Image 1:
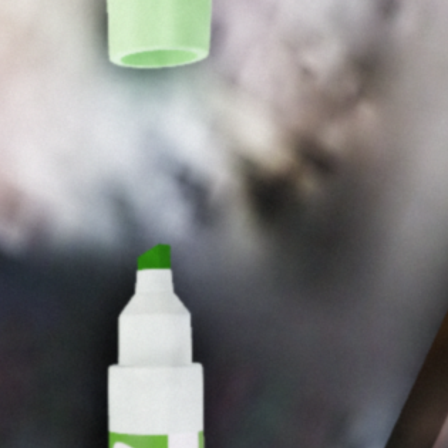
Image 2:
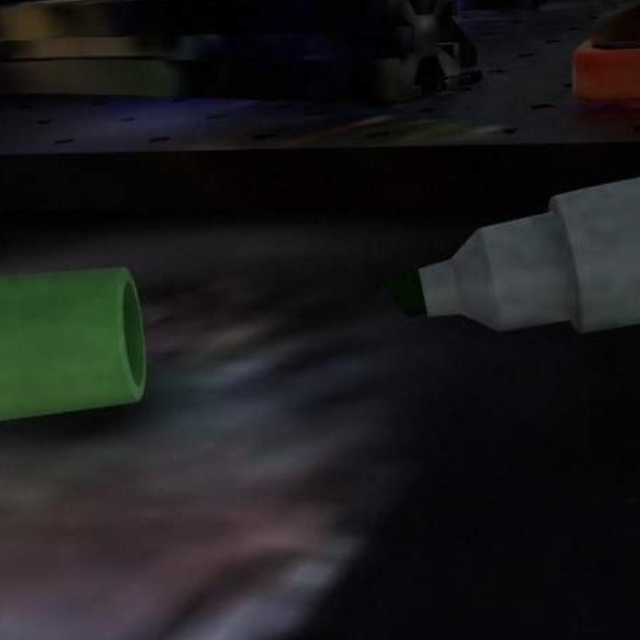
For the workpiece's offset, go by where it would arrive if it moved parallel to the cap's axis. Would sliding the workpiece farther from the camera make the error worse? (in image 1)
No
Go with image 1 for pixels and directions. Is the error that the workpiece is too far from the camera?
No
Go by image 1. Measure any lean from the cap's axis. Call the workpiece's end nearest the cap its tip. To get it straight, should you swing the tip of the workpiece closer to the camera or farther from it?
closer
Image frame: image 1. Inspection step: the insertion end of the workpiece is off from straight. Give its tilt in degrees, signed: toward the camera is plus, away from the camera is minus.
-6°
